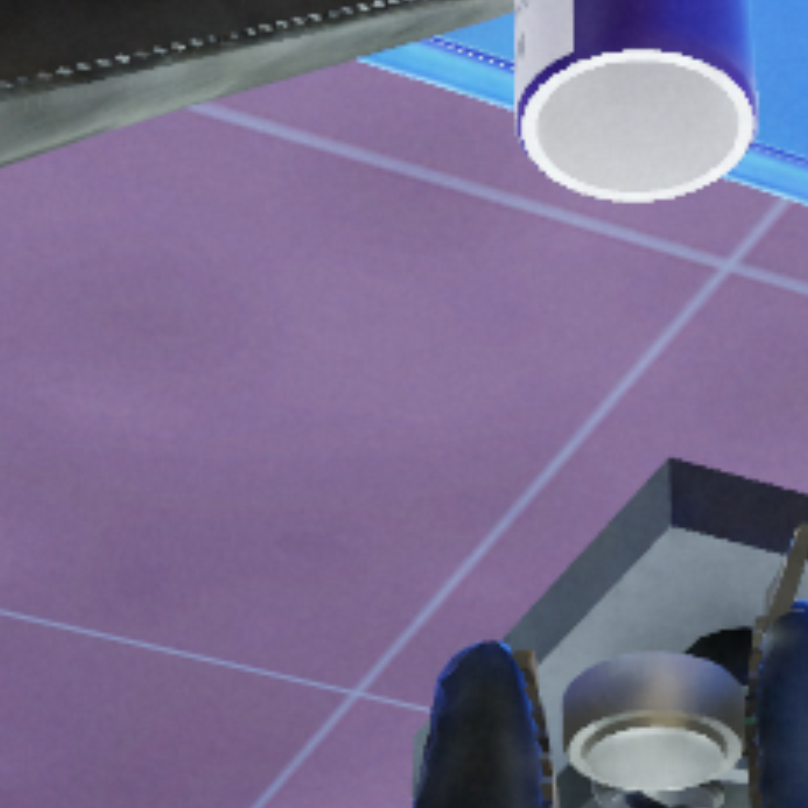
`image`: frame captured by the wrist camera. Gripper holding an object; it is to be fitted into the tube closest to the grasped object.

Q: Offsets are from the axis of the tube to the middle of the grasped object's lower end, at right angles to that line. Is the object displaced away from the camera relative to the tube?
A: Yes
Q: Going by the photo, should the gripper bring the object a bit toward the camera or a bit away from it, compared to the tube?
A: A bit toward the camera, 6.6 mm.
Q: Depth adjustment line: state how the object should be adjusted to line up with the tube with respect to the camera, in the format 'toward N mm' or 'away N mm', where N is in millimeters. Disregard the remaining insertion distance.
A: toward 6.6 mm
